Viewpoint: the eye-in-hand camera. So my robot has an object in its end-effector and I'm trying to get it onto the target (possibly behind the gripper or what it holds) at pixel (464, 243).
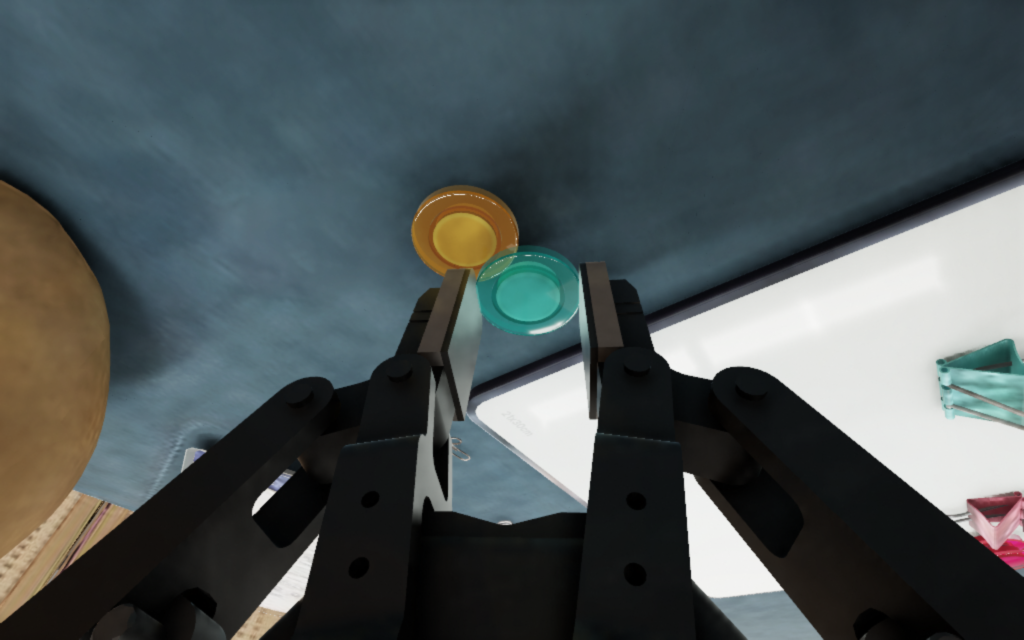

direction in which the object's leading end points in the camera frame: [0.05, -0.68, 0.73]
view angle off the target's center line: 35°
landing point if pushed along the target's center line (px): (528, 277)
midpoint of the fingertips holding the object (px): (527, 306)
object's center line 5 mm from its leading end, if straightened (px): (528, 297)
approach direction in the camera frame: [0.05, -0.70, 0.72]
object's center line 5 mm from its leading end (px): (528, 297)
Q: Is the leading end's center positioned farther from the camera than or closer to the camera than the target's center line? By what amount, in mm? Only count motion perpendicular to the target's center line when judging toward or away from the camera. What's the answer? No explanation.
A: farther, 9 mm
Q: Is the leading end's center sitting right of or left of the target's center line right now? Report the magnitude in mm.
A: right, 20 mm
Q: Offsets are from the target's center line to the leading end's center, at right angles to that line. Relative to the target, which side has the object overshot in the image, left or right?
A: Right
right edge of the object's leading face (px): (579, 292)
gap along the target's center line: 4 mm
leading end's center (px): (528, 286)
